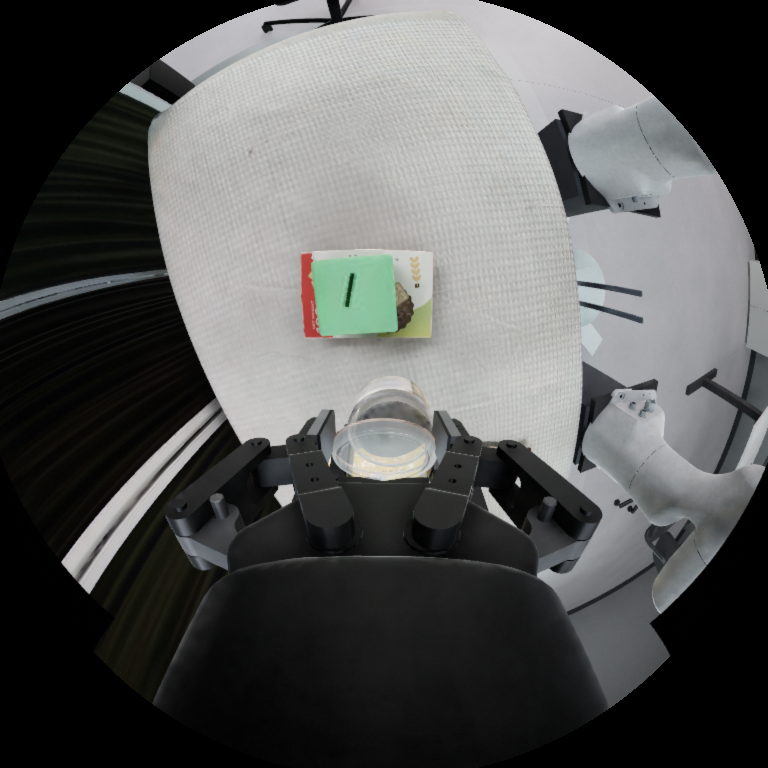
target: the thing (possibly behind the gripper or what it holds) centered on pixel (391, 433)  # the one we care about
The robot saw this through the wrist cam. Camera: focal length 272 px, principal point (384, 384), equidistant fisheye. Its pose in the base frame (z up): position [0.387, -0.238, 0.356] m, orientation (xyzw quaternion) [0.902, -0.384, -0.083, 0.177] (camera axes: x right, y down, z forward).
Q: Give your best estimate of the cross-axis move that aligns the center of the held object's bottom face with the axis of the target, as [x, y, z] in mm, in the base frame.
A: [2.9, -3.2, 0.0]

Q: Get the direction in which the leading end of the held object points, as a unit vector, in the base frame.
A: [0.28, 0.25, -0.93]

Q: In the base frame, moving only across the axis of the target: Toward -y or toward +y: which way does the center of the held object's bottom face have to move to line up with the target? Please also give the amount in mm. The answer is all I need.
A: -y, 3.2 mm

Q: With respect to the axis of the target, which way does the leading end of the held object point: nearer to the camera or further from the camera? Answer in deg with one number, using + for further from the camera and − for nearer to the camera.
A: -22

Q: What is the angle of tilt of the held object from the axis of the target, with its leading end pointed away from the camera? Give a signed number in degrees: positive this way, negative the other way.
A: -22
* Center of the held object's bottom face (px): (384, 449)
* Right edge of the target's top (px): (436, 433)
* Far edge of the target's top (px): (391, 467)
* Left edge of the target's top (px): (346, 433)
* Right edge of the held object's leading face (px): (436, 449)
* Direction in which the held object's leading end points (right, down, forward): [0.02, -0.70, 0.71]
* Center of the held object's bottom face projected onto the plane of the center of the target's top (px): (384, 433)
